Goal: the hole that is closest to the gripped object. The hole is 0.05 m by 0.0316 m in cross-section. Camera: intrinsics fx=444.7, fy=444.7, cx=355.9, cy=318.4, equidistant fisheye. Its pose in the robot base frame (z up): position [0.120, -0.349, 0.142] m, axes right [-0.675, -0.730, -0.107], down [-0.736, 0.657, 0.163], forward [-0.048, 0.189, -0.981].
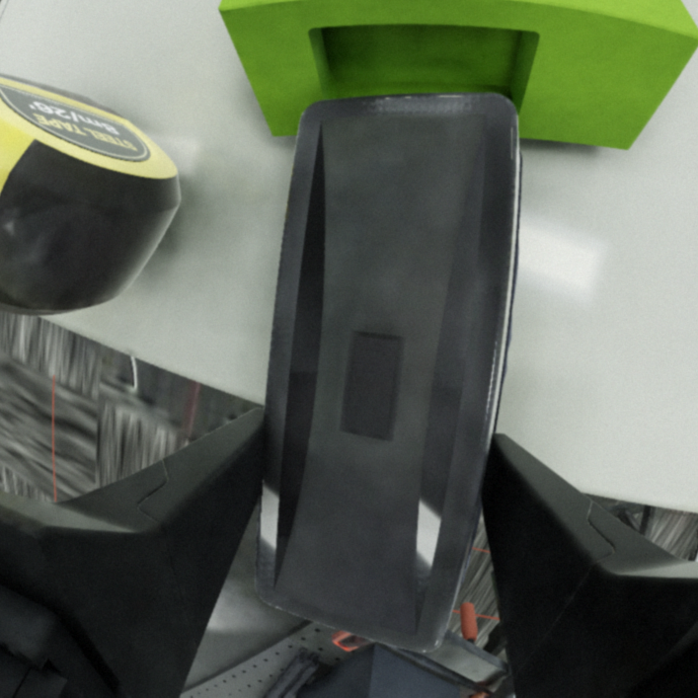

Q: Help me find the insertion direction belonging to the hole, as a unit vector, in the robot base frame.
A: [0.67, -0.63, -0.40]

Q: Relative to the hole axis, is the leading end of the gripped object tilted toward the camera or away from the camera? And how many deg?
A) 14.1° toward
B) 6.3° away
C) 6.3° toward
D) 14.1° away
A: A

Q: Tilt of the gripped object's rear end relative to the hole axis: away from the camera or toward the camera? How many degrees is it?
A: Away, 14.1°

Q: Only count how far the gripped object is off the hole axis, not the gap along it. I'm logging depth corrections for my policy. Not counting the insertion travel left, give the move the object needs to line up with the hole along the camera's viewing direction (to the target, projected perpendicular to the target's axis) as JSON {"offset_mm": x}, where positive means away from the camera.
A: {"offset_mm": -9}

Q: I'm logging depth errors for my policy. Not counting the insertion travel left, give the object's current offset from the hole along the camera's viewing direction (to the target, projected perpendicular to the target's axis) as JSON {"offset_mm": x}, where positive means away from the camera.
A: {"offset_mm": 9}

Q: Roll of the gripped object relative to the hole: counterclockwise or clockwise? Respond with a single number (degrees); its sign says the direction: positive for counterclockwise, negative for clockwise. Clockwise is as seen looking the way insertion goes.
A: 14.1

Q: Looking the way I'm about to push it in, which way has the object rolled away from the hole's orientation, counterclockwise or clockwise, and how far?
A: Counterclockwise, 14.1°.

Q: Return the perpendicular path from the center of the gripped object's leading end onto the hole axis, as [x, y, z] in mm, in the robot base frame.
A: [1.9, -3.2, 8.2]

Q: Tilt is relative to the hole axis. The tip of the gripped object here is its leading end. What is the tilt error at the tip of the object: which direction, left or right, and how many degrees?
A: Right, 6.0°

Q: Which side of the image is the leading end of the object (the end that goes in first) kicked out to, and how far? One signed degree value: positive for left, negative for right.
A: -6.0°

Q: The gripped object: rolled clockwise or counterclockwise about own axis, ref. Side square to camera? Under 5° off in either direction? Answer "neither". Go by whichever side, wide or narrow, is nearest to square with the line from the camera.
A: Counterclockwise

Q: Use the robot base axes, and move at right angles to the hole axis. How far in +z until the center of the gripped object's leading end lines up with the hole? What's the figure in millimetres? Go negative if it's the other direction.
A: 8

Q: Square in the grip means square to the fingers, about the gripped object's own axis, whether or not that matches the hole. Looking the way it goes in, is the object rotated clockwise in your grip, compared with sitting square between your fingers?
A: No
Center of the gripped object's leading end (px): (420, 120)
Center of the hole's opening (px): (425, 75)
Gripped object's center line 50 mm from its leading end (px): (400, 328)
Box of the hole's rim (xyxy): [306, 27, 544, 121]
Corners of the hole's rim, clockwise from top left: (306, 27), (544, 32), (516, 121), (328, 118)
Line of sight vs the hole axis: 44.6°
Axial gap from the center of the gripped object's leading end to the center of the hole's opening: 7 mm
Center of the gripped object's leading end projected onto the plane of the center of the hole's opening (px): (419, 99)
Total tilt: 15.3°
